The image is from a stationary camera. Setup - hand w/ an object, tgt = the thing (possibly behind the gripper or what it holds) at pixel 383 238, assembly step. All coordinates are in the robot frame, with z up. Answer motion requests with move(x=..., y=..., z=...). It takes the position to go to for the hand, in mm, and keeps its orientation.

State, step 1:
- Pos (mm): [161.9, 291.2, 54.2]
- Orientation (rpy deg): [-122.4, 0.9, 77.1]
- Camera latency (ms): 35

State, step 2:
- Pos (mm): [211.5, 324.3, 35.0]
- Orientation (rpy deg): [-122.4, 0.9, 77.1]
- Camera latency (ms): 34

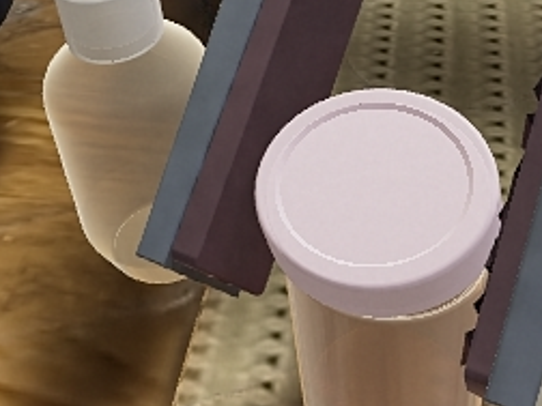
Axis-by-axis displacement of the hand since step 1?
[49.6, 33.1, -19.2]

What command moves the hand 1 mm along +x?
move(x=212.5, y=324.3, z=35.0)

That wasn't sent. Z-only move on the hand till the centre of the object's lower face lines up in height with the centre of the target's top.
move(x=211.5, y=324.3, z=30.6)

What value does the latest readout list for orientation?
[-122.4, 0.9, 77.1]
